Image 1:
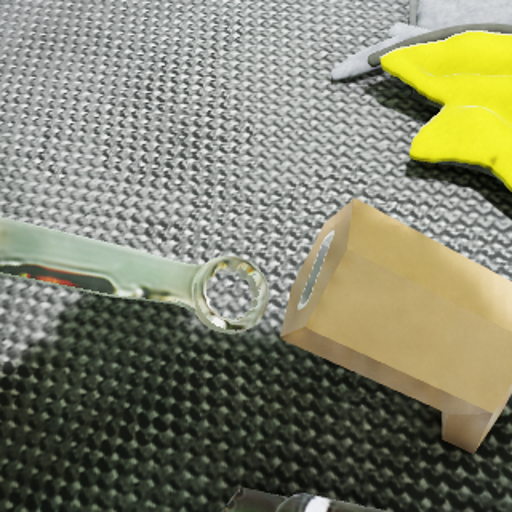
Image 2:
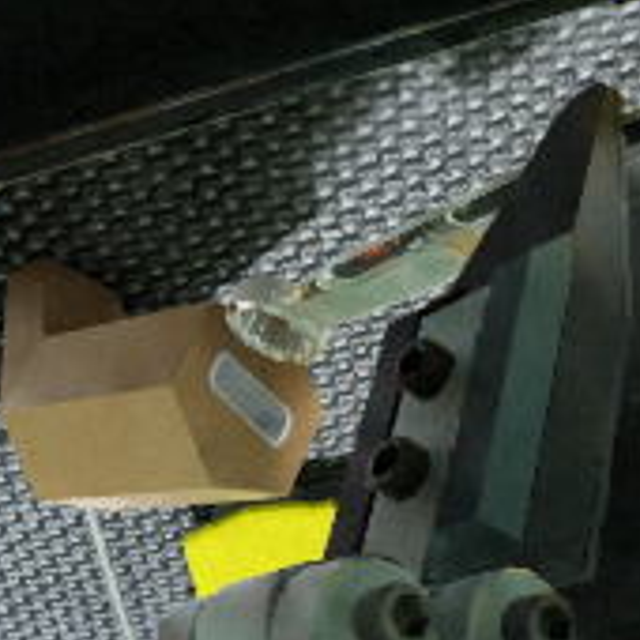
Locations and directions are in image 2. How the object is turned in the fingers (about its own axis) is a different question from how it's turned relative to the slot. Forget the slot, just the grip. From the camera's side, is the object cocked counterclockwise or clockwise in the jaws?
clockwise

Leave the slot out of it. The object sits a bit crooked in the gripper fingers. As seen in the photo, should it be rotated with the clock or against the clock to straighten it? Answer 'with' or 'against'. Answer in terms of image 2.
against

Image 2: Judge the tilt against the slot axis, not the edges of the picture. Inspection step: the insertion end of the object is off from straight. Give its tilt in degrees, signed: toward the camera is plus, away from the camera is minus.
-13.2°

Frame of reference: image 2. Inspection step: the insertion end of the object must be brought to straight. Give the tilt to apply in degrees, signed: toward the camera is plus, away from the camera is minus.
13.2°

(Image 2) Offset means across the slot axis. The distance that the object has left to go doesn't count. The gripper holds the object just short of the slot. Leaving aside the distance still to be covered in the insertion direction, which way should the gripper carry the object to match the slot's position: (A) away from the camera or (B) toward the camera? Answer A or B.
A

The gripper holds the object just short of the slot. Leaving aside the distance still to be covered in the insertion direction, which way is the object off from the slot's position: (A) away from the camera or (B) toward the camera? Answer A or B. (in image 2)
B

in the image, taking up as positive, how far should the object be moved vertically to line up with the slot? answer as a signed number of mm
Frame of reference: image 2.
-10 mm

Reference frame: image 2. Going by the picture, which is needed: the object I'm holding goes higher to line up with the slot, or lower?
lower

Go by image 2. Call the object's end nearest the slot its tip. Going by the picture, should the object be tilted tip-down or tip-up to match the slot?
tip-up

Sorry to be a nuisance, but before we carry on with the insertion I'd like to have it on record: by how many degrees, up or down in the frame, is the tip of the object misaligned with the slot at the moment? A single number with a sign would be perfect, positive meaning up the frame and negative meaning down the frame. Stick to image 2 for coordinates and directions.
-4.6°
